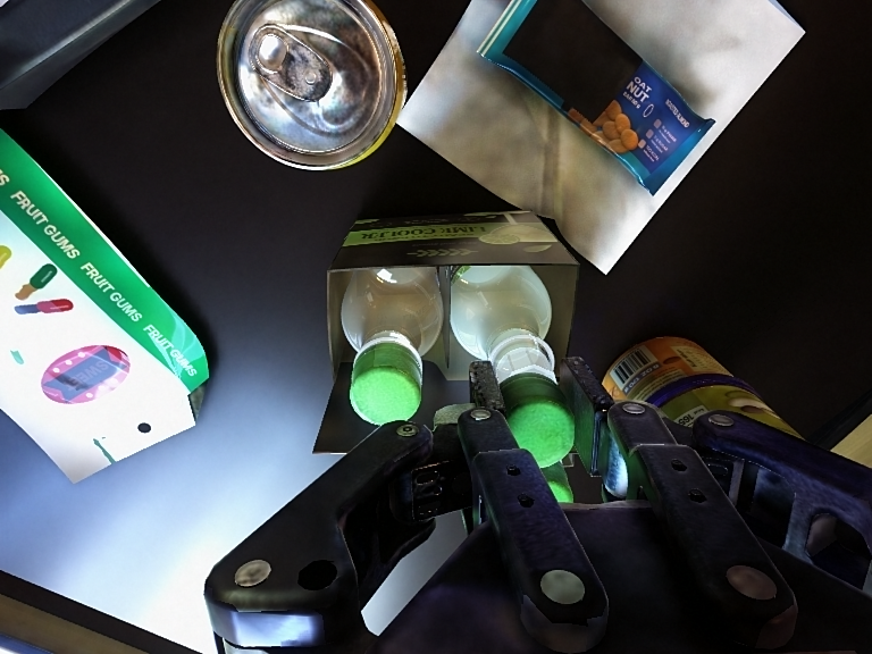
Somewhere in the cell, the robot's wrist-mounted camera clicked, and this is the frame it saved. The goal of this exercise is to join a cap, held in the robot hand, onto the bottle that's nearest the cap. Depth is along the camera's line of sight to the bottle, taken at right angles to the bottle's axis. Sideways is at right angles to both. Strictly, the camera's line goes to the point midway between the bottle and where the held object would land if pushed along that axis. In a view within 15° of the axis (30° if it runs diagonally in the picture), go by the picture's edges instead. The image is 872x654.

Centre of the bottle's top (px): [530, 389]
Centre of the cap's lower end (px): [526, 407]
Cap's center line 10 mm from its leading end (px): [531, 422]
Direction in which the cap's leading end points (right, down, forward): [-0.01, -0.31, 0.95]
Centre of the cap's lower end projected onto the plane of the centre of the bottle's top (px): [518, 387]

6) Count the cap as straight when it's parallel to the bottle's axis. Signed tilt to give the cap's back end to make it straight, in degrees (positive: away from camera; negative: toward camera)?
+7°

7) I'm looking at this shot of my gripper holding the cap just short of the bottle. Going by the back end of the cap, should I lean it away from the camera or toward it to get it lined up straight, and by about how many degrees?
Away from the camera, 7°

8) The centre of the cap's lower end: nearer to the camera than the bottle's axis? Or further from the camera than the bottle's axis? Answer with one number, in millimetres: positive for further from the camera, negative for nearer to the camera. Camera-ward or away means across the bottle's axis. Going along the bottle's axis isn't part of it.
-3

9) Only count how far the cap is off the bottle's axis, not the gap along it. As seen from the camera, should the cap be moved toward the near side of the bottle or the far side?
far
